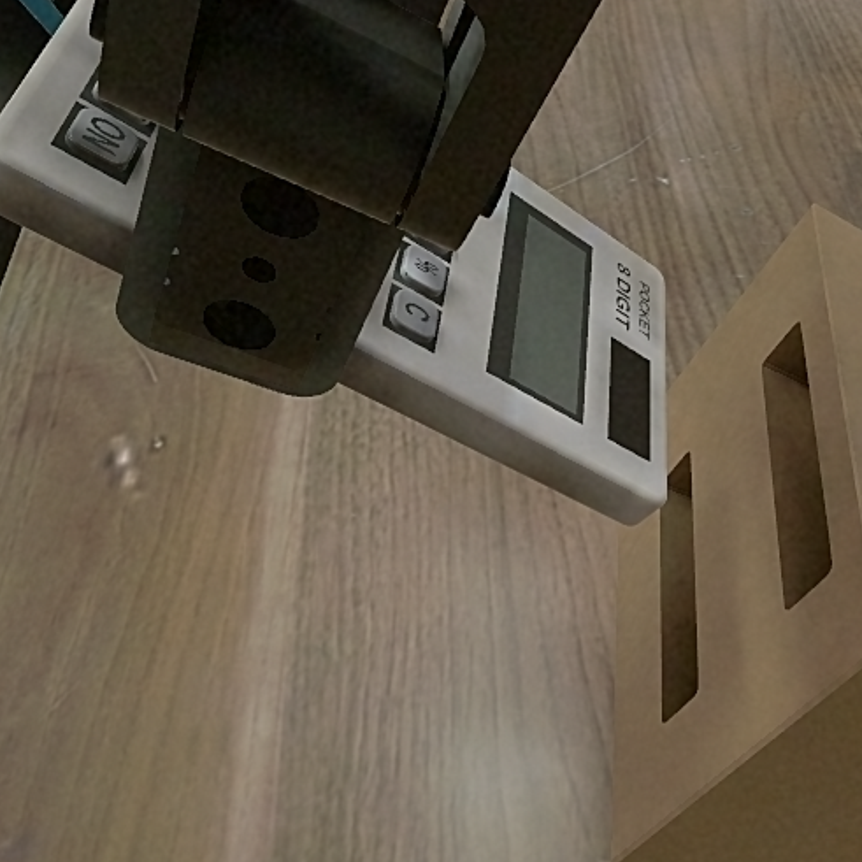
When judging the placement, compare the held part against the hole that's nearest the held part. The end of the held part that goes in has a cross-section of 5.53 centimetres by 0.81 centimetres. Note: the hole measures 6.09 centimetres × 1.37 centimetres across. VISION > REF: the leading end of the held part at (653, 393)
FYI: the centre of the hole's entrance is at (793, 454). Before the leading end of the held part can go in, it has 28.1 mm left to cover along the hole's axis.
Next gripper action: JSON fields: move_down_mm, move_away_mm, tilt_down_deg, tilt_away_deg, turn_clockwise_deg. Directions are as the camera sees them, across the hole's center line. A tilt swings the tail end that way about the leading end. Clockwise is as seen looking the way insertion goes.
{"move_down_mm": 0.5, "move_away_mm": 0.0, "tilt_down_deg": 8, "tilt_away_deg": 7, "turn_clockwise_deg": 0}
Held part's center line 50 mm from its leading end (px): (361, 213)
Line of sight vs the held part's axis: 64°
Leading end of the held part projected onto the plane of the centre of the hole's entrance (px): (794, 452)
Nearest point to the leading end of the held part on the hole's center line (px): (652, 396)
